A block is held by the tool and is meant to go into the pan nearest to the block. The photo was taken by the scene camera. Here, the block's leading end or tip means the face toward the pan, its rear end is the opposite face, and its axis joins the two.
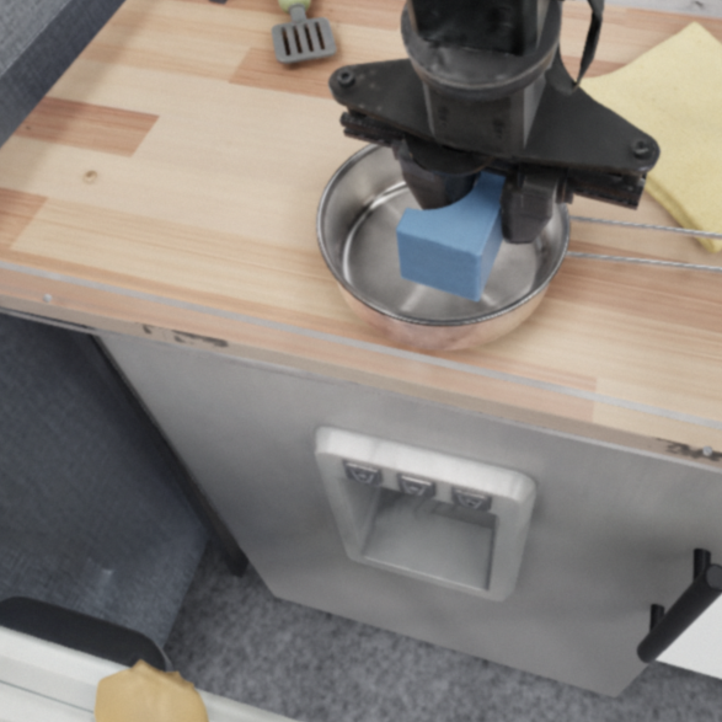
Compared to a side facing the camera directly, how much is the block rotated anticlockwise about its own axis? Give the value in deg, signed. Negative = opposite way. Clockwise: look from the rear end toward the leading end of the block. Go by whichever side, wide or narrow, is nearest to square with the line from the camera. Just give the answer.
-18

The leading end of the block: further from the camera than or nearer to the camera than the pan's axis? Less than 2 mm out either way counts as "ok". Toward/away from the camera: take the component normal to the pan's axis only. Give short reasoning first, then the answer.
Leading end at (466, 225), pan at (442, 214)
Gap along the axis ≈ 4.1 mm
Pushed straight in, it lands at (466, 231)
Its miss has a component of 16.8 px nearer to the camera
Scale that way ≈ 2.03 px/mm
Offset = 16.8 / 2.03 = 8.3 mm
So: Nearer

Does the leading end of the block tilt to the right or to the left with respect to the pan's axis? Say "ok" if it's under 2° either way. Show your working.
Leading end at (466, 225)
20 mm back along its center line: (467, 192)
If it were straight, that would be at (467, 190)
The difference has a component of 0.1 px to the left
At about 2.8 px/mm, that's 0.1 / 2.8 = 0.0 mm
Its rear end leans asin(0.0 / 20) = 0° that way
So: ok

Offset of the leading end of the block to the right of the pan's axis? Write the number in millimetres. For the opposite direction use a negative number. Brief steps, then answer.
Leading end at (466, 225), pan at (442, 214)
Gap along the axis ≈ 4.1 mm
Pushed straight in, it lands at (466, 231)
Its miss has a component of 24.4 px to the right
Scale that way ≈ 2.6 px/mm
Offset = 24.4 / 2.6 = 9.4 mm
So: 9.4
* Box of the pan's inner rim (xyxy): [322, 129, 563, 318]
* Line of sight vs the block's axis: 36°
